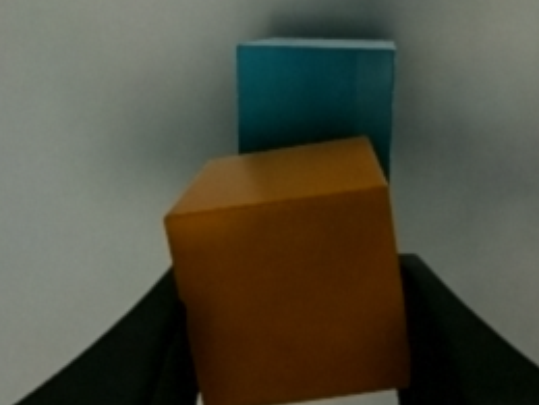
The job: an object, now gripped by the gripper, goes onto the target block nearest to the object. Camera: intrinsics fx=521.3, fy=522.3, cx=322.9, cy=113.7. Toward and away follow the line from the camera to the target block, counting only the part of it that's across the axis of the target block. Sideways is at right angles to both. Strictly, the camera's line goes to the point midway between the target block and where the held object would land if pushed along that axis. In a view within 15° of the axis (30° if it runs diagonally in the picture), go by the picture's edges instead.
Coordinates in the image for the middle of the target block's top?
(312, 125)
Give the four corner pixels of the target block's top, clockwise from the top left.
(234, 43), (396, 48), (389, 205), (236, 195)
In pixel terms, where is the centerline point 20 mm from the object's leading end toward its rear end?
(296, 257)
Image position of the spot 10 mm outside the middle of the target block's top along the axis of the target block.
(306, 134)
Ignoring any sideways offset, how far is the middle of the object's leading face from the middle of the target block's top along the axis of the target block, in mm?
Unclear when looking along the axis: about 0 to 13 mm. A side view would settle it.
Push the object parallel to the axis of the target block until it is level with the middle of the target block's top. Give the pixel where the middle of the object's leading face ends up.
(303, 213)
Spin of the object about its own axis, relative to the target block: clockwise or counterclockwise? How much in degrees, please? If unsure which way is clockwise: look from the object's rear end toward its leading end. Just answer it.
9° counterclockwise
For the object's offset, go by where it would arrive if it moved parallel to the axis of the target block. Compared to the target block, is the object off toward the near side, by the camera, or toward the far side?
Toward the far side, 22.7 mm.
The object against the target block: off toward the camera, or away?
away
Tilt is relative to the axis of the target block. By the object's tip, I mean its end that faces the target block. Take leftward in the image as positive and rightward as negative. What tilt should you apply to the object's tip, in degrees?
-6°
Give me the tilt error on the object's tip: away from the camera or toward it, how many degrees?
Away from the camera, 4°
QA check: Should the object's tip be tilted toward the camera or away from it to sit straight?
The tip should be tilted 4° toward the camera.
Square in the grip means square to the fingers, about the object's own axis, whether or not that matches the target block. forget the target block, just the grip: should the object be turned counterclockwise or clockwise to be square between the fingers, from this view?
clockwise
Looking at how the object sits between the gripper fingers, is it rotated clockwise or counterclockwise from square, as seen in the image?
Counterclockwise
